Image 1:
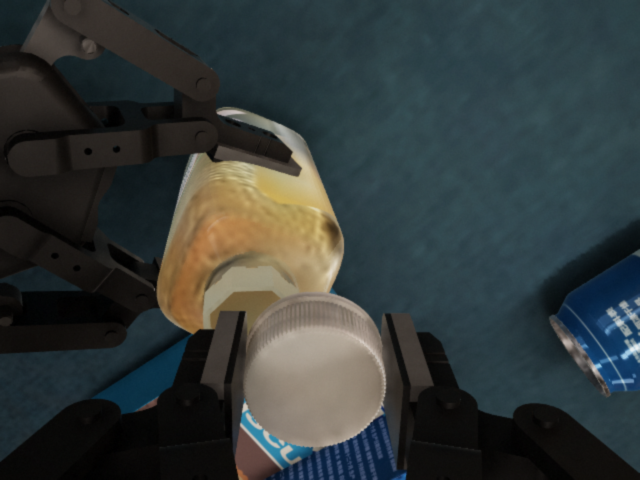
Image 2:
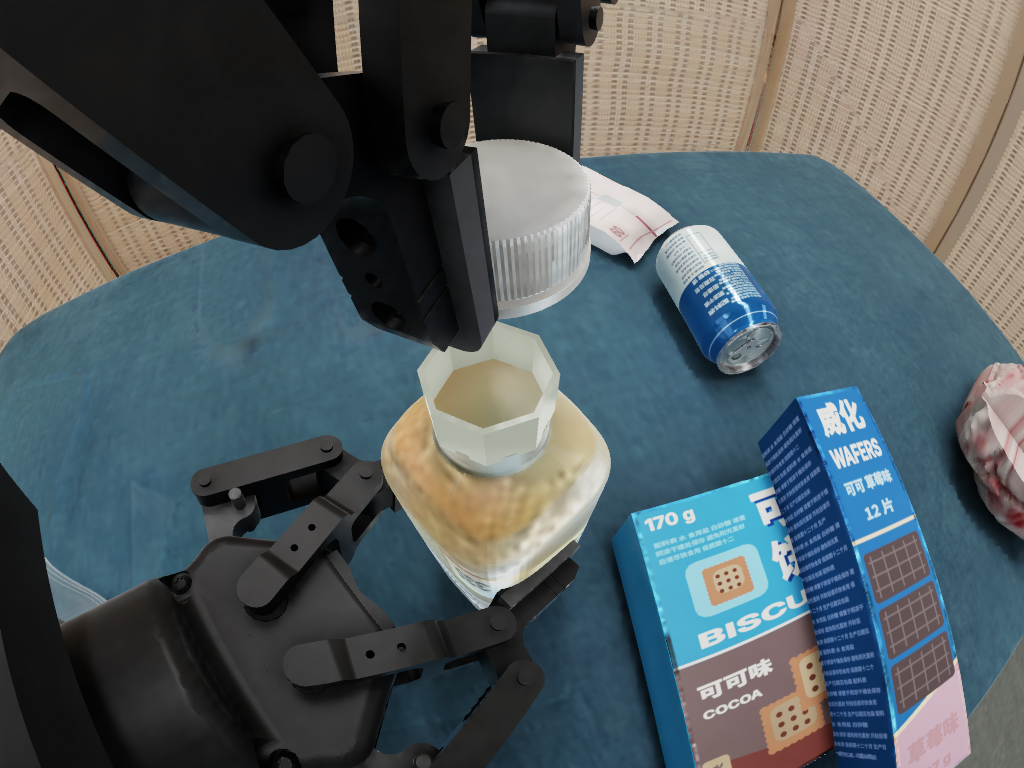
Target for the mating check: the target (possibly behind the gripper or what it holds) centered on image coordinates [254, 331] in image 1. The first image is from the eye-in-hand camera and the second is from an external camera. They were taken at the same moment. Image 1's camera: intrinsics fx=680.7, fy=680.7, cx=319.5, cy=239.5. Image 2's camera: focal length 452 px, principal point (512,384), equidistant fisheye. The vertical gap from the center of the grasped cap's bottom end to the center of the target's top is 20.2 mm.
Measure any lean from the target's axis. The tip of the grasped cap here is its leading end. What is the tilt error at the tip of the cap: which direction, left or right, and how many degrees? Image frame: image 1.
Right, 5°

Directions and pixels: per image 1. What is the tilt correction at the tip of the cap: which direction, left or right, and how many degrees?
Left, 5°

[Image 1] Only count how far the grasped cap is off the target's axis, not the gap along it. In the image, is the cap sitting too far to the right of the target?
Yes

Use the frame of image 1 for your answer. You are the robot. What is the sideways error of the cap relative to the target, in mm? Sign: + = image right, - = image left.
+15.7 mm

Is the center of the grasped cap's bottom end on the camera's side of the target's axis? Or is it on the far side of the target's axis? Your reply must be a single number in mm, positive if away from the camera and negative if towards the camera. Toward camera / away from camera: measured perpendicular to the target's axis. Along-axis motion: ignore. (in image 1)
-2.0

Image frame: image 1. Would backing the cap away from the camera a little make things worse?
No

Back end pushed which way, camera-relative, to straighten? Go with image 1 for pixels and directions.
Away from the camera.
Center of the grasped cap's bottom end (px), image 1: (313,353)
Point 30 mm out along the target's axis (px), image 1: (257,389)
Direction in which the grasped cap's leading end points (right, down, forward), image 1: [-0.03, -0.36, 0.93]
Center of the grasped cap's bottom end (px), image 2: (500,252)
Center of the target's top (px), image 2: (488,371)
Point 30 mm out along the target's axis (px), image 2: (481,262)
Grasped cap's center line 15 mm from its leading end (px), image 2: (494,193)
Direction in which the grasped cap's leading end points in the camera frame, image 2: [0.06, 0.52, 0.85]
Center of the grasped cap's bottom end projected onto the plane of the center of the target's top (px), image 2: (502,319)
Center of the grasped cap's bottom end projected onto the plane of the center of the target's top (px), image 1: (306,317)

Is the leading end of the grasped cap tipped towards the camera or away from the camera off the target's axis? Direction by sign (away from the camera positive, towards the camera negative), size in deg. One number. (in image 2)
4

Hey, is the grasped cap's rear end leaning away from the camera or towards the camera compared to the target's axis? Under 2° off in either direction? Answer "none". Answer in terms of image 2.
Towards
